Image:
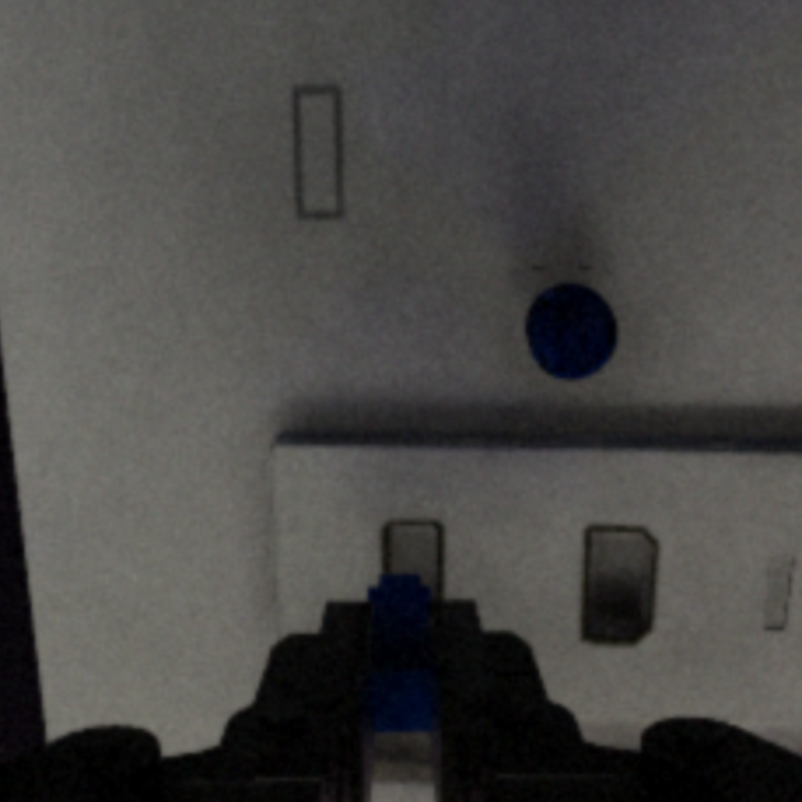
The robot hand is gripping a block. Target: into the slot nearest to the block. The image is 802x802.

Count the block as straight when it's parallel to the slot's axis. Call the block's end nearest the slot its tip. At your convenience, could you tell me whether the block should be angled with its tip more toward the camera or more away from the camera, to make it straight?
Away
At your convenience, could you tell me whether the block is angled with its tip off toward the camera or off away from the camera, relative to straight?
Toward
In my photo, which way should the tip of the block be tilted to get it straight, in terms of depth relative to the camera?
Away from the camera
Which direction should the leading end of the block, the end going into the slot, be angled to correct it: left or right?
right
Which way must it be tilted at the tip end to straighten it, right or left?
right
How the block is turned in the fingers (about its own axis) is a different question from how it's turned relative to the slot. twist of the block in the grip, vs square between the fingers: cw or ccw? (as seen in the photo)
ccw
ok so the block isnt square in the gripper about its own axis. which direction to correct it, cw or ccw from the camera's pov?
cw
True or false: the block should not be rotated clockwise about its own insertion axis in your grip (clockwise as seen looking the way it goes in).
False
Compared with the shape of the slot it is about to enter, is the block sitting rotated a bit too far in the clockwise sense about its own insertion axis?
No
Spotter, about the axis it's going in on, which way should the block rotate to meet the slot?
Clockwise
